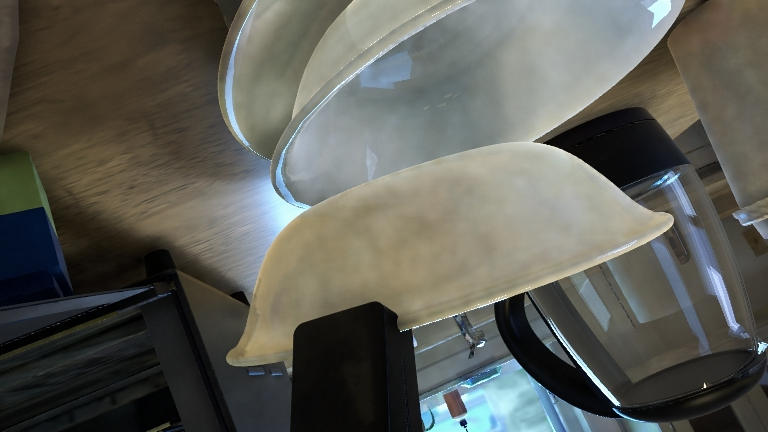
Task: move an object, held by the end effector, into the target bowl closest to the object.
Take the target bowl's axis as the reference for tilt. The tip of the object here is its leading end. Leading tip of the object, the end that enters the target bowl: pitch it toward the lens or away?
Away

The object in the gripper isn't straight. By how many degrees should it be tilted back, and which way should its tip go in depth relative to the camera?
8.9°, tip away from the camera

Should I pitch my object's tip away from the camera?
Yes.

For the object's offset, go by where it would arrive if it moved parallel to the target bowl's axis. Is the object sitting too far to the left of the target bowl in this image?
Yes

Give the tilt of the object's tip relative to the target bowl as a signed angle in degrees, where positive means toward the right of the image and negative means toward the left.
+6.8°

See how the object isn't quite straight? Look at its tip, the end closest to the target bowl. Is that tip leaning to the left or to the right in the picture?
Right
